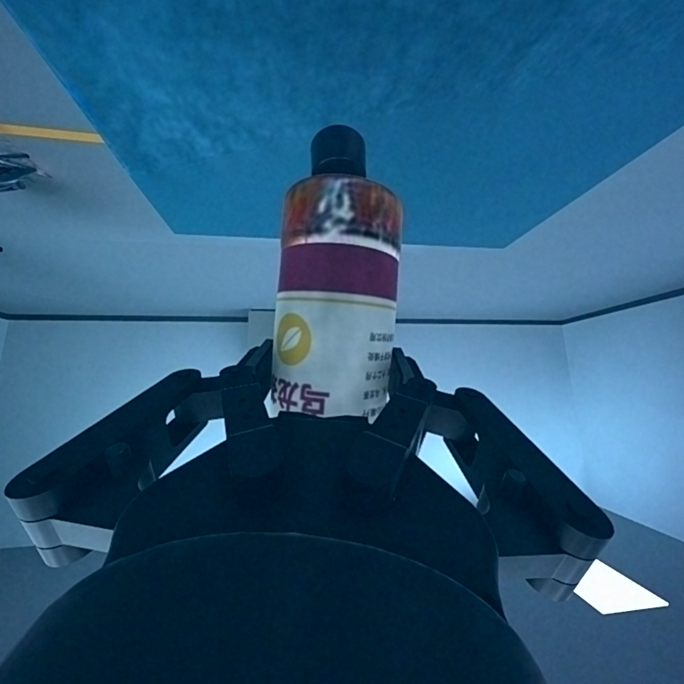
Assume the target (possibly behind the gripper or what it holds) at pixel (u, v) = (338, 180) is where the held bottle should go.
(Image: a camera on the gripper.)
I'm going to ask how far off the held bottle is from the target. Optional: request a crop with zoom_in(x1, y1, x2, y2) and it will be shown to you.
zoom_in(160, 60, 500, 400)
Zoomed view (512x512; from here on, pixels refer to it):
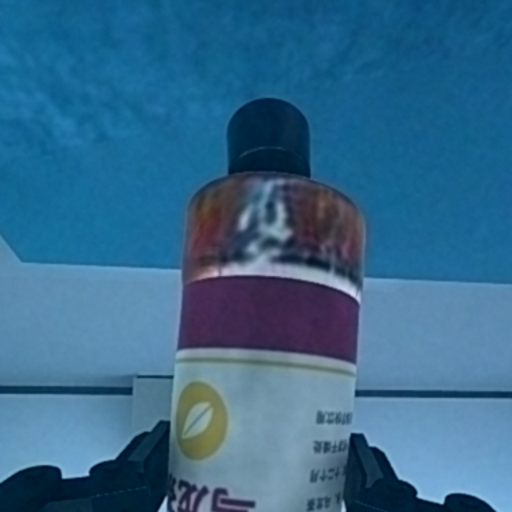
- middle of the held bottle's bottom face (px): (276, 215)
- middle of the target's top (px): (269, 182)
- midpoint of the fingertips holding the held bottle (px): (260, 450)
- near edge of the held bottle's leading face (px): (273, 166)
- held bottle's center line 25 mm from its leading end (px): (270, 286)
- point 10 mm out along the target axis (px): (269, 206)
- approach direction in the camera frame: [-0.02, -0.99, 0.17]
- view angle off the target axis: 48.5°
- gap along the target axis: 14.0 mm
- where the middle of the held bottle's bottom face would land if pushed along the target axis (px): (275, 181)

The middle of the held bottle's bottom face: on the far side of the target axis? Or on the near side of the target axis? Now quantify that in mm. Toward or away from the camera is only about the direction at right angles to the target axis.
0.2 mm to the near side

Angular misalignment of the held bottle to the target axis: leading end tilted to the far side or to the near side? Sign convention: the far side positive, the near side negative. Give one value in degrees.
-13.4

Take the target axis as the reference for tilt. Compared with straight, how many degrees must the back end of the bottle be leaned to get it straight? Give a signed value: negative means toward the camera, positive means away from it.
-13.4°

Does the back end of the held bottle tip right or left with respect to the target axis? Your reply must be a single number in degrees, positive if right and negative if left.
-5.7

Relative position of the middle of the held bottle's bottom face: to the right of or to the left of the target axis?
right

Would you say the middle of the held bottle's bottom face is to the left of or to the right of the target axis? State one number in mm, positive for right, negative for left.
2.3
